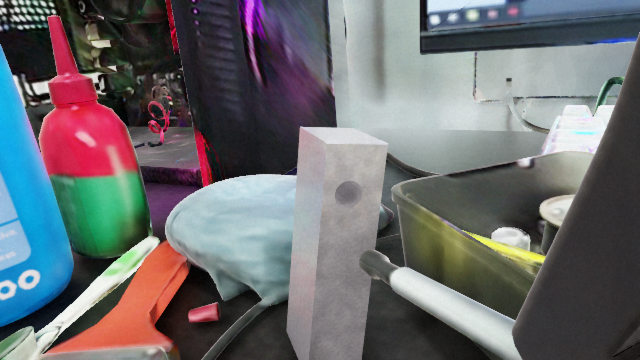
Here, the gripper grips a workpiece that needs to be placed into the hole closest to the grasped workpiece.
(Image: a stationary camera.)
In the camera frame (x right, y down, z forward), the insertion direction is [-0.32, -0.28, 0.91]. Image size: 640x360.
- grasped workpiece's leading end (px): (369,260)

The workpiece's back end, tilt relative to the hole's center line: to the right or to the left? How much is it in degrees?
right, 5°

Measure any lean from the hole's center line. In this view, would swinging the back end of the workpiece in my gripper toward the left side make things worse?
No

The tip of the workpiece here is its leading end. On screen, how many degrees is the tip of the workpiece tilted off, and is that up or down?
10°, down

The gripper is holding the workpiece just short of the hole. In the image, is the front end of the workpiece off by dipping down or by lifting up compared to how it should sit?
down
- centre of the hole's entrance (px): (348,194)
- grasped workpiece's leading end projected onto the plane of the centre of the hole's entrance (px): (332,222)
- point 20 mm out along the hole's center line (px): (379,219)

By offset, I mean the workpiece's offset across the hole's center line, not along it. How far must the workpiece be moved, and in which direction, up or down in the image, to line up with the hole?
8.1 mm up
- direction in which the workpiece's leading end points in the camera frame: [-0.39, -0.11, 0.91]
